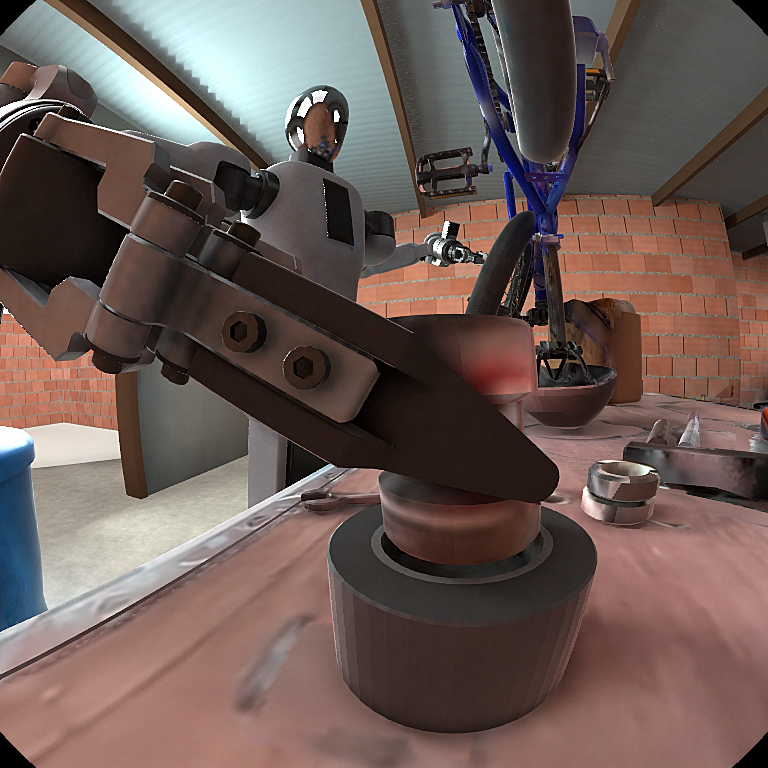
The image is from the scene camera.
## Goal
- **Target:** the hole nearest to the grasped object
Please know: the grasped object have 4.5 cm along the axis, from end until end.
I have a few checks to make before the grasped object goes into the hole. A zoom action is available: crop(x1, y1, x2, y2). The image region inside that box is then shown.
crop(280, 190, 730, 640)
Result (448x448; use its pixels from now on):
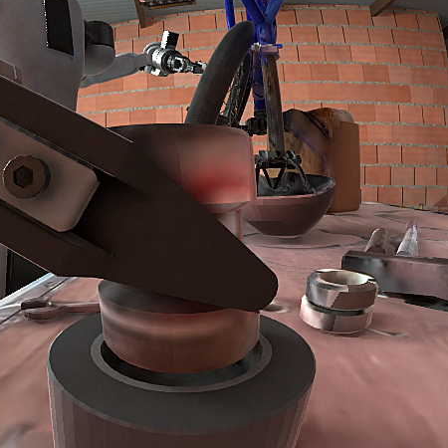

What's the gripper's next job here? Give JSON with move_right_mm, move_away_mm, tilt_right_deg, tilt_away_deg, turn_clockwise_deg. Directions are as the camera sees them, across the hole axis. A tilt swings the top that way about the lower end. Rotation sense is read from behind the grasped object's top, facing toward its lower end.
{"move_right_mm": 0.3, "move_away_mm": -0.3, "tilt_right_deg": 0, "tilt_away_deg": 1, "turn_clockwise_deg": 0}

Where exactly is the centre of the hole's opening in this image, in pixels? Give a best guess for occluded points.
(182, 346)

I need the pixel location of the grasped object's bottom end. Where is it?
(181, 337)

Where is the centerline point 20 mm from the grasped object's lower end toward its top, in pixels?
(185, 252)

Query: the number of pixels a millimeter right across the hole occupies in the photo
4.4

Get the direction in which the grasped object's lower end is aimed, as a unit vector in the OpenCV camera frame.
[0.02, 1.00, 0.06]

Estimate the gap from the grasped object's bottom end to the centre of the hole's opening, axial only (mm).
2.2

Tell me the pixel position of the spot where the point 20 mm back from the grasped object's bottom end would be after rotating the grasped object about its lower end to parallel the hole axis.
(185, 251)

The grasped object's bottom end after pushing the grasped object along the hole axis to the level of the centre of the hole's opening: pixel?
(181, 345)
